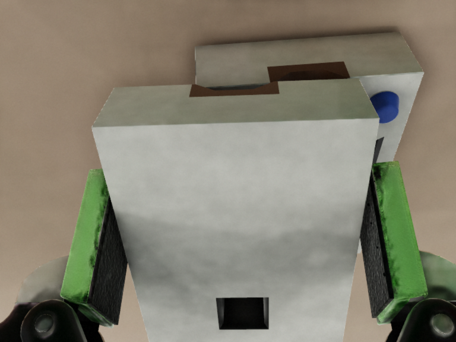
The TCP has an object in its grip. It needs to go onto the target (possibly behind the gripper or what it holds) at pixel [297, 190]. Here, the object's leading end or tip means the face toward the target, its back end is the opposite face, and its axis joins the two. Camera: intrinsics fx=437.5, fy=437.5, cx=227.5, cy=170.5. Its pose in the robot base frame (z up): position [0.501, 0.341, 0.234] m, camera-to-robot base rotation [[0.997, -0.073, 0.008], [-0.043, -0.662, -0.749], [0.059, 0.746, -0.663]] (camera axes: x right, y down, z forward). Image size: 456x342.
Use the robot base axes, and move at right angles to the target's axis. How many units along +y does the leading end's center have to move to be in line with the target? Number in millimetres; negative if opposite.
-6.6

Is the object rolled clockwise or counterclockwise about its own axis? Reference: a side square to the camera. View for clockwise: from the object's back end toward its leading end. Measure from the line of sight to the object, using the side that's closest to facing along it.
Counterclockwise

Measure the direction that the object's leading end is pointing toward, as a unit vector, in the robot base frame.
[0.08, -0.23, -0.97]

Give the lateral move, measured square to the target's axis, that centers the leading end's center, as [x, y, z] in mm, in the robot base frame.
[22.0, -6.6, 0.0]

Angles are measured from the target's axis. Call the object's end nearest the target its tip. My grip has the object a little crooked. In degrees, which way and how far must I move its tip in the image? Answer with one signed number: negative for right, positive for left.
3°

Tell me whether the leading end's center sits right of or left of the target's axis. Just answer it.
Left

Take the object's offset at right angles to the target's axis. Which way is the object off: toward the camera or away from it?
Toward the camera, 9.3 mm.

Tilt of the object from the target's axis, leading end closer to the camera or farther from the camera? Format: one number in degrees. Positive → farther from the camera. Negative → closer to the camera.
14

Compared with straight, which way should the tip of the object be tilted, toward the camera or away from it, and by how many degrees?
Toward the camera, 14°

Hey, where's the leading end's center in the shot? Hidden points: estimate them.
(241, 221)

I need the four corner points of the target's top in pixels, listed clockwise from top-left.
(193, 87), (426, 71), (361, 253), (216, 264)

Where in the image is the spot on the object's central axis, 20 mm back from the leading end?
(240, 266)

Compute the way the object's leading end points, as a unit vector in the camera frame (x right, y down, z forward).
[0.03, -0.58, 0.81]

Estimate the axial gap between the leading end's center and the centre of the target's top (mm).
16.8 mm

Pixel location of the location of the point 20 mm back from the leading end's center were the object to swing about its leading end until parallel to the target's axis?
(246, 275)

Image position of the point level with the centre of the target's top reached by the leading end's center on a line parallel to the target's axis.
(237, 183)

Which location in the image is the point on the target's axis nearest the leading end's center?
(305, 227)
